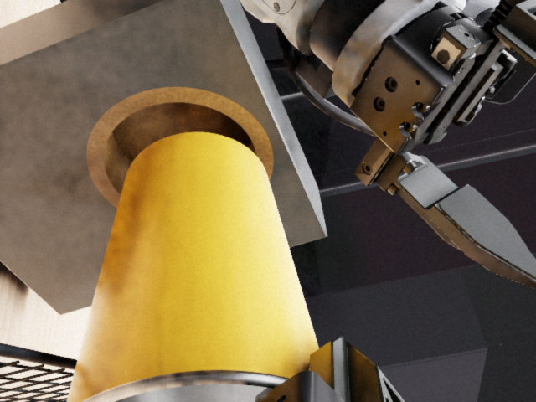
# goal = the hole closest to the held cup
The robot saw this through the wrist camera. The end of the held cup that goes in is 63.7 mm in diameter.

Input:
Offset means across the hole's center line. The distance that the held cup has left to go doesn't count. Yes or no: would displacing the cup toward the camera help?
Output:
Yes
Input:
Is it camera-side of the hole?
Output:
No.
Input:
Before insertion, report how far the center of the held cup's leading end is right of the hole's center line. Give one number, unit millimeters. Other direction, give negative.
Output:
7
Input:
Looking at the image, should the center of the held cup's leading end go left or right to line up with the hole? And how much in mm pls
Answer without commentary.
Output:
left, 7 mm
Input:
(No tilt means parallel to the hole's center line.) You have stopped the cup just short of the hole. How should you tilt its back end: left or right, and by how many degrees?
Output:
Left, 2°
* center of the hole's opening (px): x=181, y=165
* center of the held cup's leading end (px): x=197, y=185
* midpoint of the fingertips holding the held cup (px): x=319, y=358
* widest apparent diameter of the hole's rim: 153 px
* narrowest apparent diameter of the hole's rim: 116 px
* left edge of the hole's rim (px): x=103, y=162
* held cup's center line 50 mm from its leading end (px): x=199, y=279
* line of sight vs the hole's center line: 41 degrees
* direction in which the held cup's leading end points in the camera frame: [-0.10, -0.70, 0.71]
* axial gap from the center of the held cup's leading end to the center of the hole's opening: 9 mm
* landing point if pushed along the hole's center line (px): x=198, y=171
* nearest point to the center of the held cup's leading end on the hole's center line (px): x=181, y=179
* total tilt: 2 degrees
